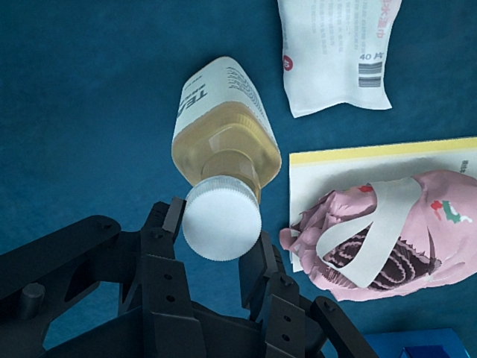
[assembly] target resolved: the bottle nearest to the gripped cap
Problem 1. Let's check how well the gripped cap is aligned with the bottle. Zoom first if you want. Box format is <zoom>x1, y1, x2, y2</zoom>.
<zoom>150, 130, 280, 260</zoom>
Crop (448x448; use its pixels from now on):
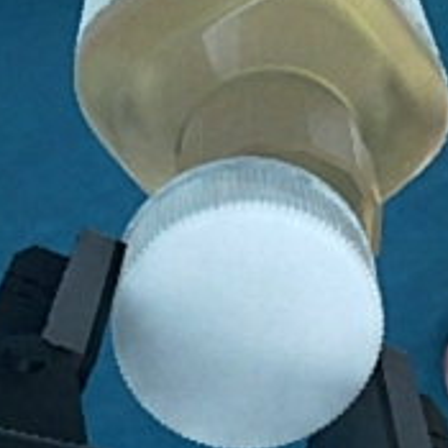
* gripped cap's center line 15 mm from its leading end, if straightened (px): (248, 347)
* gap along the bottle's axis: 10.7 mm
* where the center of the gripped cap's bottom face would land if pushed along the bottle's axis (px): (243, 240)
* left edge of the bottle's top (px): (173, 239)
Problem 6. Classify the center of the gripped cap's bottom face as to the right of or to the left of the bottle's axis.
left
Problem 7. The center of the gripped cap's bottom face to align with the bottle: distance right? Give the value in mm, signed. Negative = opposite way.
5.4
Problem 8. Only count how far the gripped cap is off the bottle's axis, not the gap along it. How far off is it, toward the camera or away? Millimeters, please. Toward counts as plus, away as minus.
-1.0 mm
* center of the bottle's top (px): (278, 232)
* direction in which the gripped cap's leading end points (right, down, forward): [-0.06, -0.28, 0.96]
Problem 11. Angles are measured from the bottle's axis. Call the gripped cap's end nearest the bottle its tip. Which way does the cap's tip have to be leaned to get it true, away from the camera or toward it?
Toward
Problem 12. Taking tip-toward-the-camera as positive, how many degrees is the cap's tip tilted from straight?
-15 degrees
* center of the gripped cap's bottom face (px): (245, 281)
